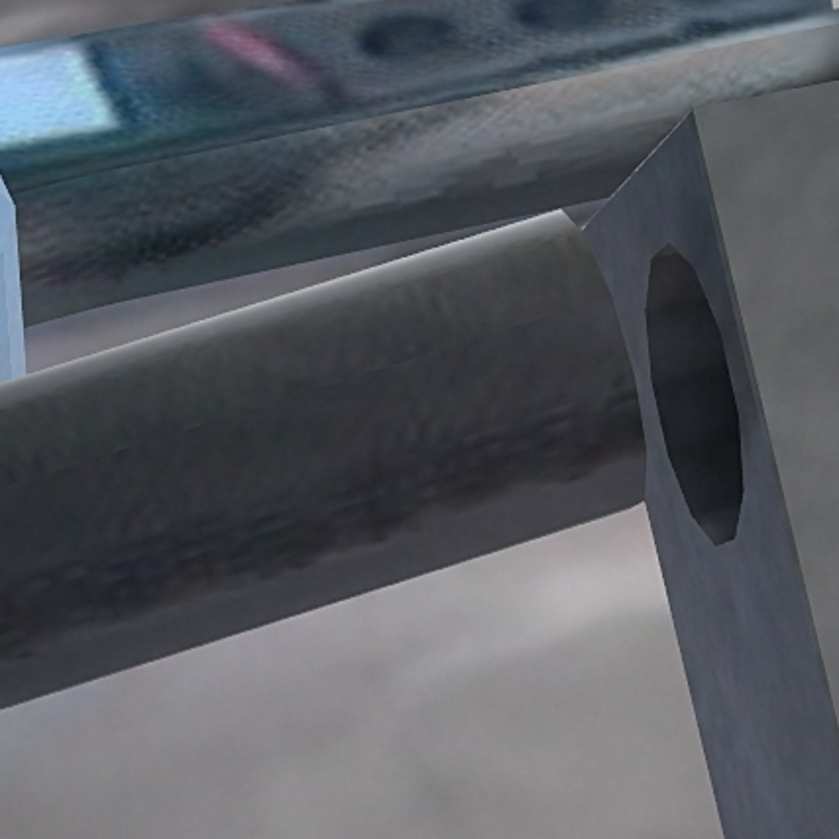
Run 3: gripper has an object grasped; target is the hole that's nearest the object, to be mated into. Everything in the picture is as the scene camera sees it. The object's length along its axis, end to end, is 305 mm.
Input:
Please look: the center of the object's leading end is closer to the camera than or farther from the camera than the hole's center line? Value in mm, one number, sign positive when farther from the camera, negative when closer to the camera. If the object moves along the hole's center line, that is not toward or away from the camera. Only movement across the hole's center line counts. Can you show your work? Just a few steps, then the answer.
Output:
Leading end at (600, 360), hole at (692, 396)
Gap along the axis ≈ 13.8 mm
Pushed straight in, it lands at (717, 335)
Its miss has a component of 36.6 px closer to the camera
Scale that way ≈ 2.06 px/mm
Offset = 36.6 / 2.06 = 17.8 mm
=> -17.8
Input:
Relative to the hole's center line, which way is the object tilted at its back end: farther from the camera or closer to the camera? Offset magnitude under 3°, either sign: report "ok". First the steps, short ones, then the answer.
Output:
If it were straight, the object would be seen about 78° from end-on
It's seen about 78° from end-on
Its back end leans 78 - 78 = 0°
=> ok
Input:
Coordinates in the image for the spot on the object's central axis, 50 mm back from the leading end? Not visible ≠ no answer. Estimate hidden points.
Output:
(171, 495)
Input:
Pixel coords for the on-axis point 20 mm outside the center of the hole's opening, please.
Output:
(531, 431)
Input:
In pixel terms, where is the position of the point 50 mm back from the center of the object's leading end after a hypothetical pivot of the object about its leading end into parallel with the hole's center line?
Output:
(159, 453)
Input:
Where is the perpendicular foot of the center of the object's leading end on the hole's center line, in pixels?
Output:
(581, 420)
